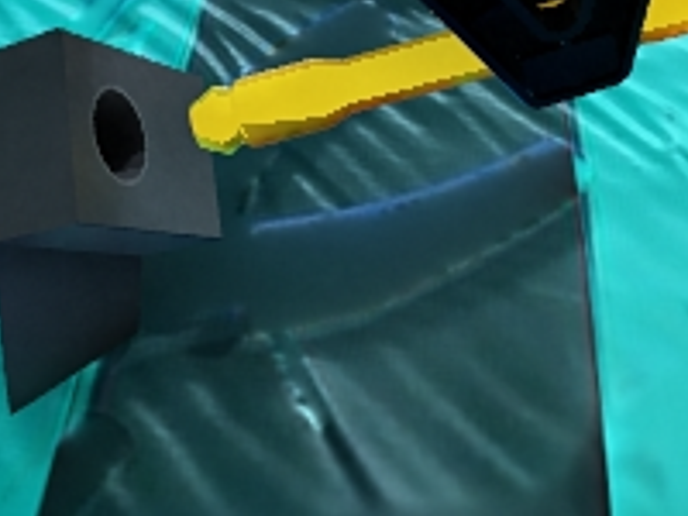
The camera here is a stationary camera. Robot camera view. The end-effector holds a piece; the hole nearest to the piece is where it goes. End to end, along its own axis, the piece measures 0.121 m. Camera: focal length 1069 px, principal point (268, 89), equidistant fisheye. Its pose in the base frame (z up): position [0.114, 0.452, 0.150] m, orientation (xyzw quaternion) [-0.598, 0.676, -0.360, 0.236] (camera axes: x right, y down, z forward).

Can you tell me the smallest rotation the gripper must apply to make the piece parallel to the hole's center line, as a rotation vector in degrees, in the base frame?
[-9, -3, -10]
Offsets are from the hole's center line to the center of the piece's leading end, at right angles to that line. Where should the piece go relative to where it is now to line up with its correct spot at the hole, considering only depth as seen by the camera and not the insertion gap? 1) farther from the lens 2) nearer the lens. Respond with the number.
2
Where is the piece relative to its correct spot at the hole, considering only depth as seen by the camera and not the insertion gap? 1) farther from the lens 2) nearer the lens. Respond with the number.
1
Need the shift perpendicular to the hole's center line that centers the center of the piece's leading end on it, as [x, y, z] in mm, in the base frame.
[-1.9, 3.0, 3.0]
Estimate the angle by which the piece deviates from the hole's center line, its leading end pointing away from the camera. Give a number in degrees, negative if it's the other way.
-14
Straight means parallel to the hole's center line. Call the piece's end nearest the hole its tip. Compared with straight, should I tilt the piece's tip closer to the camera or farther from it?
Farther from the camera.
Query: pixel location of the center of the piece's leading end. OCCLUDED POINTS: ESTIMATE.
(197, 126)
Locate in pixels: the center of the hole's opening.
(120, 135)
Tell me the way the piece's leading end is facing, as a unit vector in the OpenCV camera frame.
[-0.95, 0.25, 0.20]
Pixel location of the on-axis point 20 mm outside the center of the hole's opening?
(246, 101)
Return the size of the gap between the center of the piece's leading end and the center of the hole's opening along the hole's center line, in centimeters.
0.96 cm
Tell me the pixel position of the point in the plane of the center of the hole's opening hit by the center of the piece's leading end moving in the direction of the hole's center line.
(139, 141)
